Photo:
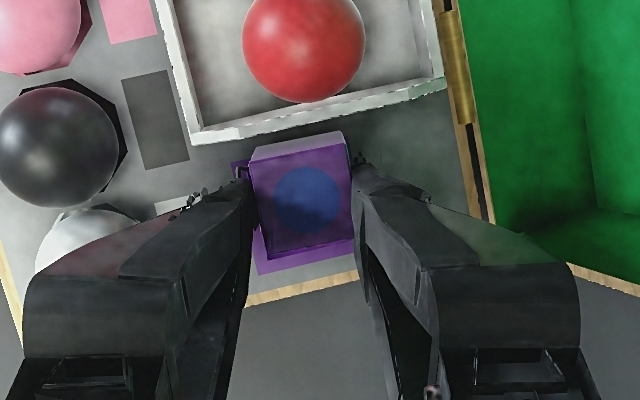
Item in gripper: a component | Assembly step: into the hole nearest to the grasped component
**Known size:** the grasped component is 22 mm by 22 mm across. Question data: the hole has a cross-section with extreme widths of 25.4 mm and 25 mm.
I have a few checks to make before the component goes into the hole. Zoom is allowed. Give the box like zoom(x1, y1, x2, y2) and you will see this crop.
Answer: zoom(170, 40, 480, 350)
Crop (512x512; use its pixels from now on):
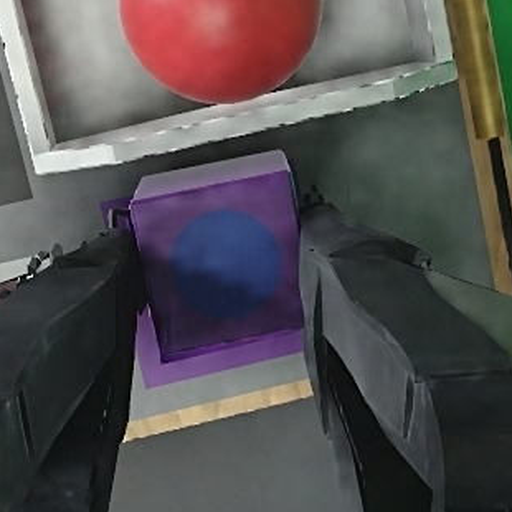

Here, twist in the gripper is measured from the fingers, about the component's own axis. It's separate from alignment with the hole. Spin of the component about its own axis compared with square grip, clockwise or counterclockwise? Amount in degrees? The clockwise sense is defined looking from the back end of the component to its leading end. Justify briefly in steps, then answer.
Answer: Across its leading end, its midline runs from (154, 246) to (296, 218)
Square in the fingers, that would run from (153, 234) to (297, 230)
So it's rolled about 10° counterclockwise
So: Counterclockwise, 10°

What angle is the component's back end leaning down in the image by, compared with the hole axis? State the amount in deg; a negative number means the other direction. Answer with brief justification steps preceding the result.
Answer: Leading end at (225, 232)
20 mm back along its center line: (225, 261)
If it were straight, that would be at (237, 256)
The difference has a component of 5.6 px down in the image
At about 7.24 px/mm, that's 5.6 / 7.24 = 0.8 mm
Its back end leans asin(0.8 / 20) = 2° that way, so its leading end points up in the image
So: +2

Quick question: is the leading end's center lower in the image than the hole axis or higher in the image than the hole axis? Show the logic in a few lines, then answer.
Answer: Leading end at (225, 232), hole at (218, 275)
Gap along the axis ≈ 11.7 mm
Pushed straight in, it lands at (219, 221)
Its miss has a component of 54.0 px up in the image
Scale that way ≈ 6.05 px/mm
Offset = 54.0 / 6.05 = 8.9 mm
So: Higher

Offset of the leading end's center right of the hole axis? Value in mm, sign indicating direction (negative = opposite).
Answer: +0.3

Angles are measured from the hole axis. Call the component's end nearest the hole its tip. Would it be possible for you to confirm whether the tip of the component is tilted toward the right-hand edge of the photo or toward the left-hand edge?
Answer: It is tilted toward the right-hand edge.

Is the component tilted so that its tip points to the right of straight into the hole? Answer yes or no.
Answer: yes

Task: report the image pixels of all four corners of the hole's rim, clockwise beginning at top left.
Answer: (125, 217), (279, 185), (308, 331), (158, 364)

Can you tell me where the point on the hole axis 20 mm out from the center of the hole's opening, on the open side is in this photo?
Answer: (228, 301)

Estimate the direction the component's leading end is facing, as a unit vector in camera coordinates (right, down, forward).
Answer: [-0.02, -0.22, 0.97]

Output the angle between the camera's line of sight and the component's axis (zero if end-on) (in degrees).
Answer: 11°

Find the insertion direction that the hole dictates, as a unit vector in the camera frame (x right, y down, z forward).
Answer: [-0.10, -0.18, 0.98]
